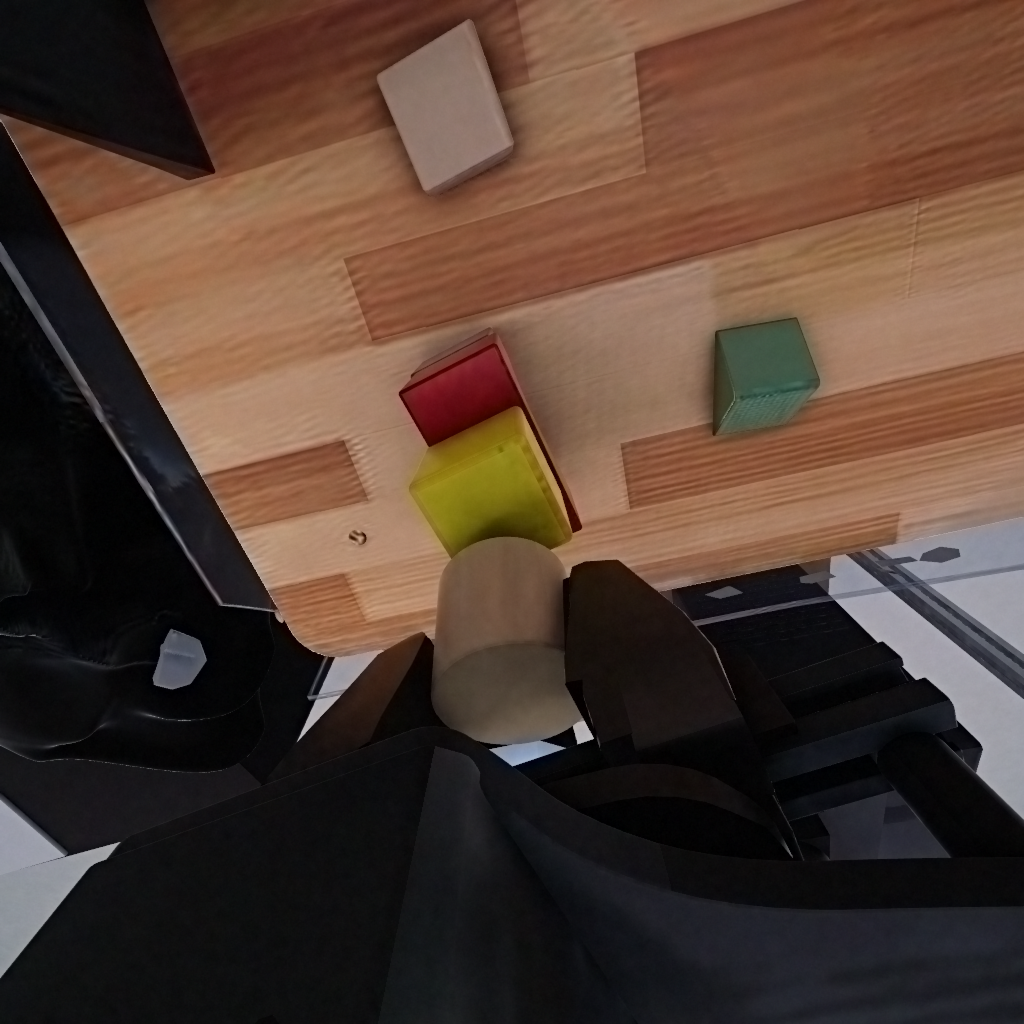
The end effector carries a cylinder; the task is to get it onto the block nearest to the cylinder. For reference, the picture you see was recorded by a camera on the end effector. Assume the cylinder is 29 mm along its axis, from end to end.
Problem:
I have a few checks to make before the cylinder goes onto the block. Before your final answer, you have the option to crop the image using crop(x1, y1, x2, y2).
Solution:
crop(270, 310, 680, 720)
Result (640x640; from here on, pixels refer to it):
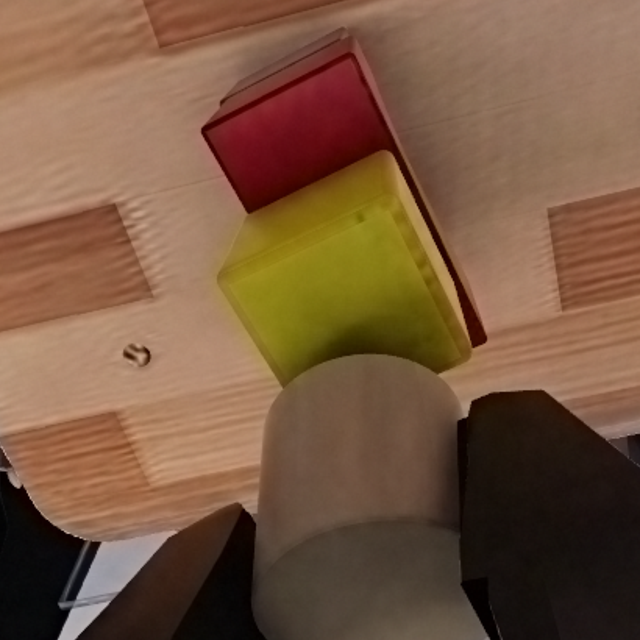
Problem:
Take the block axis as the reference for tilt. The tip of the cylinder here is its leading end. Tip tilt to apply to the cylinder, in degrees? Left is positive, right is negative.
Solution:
-4°
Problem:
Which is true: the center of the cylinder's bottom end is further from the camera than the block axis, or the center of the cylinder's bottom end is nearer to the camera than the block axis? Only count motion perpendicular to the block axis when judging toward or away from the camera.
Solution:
further
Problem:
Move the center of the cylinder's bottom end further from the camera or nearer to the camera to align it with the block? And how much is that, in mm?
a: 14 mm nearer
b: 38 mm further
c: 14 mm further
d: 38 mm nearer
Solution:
a
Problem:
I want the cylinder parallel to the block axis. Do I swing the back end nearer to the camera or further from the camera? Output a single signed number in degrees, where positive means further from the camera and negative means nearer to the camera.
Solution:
-6
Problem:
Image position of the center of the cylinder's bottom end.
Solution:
[364, 433]
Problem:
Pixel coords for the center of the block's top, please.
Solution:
[346, 323]
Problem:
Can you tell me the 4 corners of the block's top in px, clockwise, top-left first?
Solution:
[209, 282], [391, 195], [475, 361], [308, 433]
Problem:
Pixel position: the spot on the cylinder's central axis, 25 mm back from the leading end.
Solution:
[379, 578]
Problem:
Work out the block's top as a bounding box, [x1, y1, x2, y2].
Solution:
[209, 195, 475, 433]
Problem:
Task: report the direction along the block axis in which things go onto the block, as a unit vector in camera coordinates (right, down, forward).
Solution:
[-0.01, -0.44, 0.90]
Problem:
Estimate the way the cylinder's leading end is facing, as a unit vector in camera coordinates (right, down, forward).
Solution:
[-0.08, -0.54, 0.84]
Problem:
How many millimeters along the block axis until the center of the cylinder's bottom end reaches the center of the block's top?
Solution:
8 mm
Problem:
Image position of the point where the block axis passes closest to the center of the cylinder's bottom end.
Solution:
[345, 350]
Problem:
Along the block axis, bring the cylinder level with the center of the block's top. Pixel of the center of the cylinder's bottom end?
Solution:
[364, 403]
